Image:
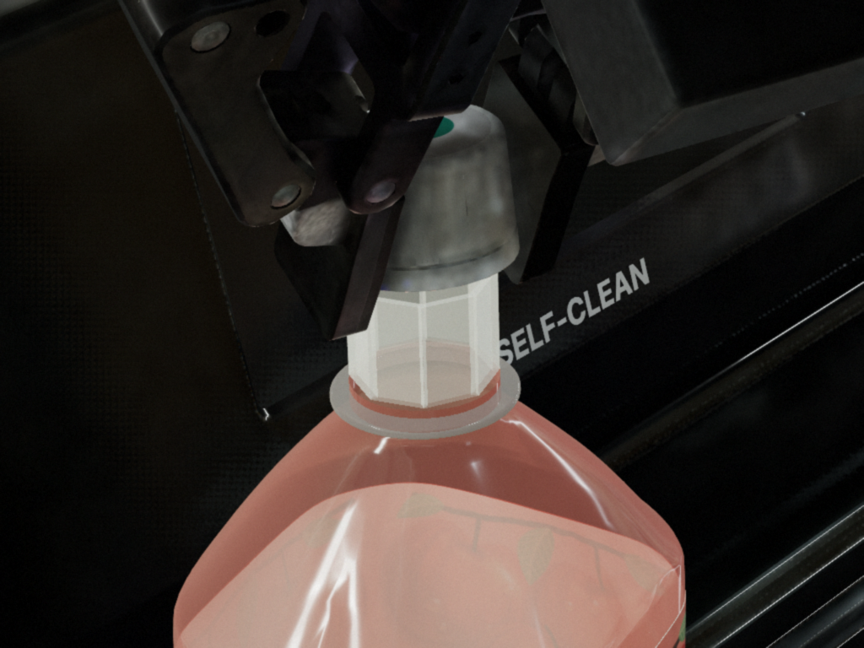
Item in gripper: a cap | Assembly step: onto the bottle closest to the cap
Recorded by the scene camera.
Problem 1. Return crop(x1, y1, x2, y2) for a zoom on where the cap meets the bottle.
crop(310, 130, 610, 430)
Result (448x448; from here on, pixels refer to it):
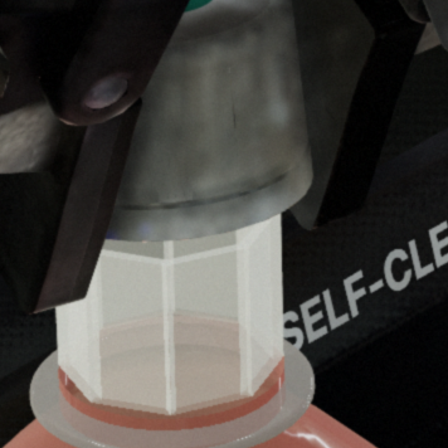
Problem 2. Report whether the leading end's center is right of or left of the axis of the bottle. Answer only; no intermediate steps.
Right
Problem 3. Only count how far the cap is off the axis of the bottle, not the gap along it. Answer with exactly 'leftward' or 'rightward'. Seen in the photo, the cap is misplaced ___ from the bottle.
rightward
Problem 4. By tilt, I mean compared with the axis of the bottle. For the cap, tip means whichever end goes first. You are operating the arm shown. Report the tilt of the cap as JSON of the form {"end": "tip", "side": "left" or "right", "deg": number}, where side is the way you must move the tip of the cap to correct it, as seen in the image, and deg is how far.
{"end": "tip", "side": "left", "deg": 3}
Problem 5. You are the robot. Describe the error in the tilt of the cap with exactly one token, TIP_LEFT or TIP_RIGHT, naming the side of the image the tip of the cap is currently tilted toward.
TIP_RIGHT
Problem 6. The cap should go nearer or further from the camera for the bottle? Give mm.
Further, 2 mm.
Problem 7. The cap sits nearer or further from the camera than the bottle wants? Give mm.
Nearer, 2 mm.
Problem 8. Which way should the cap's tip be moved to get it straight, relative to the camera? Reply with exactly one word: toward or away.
away
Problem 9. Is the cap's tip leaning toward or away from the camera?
It's leaning toward the camera.
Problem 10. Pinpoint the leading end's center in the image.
(175, 189)
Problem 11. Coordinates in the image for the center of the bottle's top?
(167, 211)
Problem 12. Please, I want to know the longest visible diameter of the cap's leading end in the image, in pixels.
276 px
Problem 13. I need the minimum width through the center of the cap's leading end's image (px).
106 px
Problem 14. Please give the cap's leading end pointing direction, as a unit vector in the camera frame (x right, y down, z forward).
[0.09, 0.91, 0.41]
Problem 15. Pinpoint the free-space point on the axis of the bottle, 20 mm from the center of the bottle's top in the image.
(159, 53)
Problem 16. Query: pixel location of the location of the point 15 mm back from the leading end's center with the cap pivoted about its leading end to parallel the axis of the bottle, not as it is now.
(169, 70)
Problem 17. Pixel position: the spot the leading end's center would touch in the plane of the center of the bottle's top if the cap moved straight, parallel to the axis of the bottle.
(176, 217)
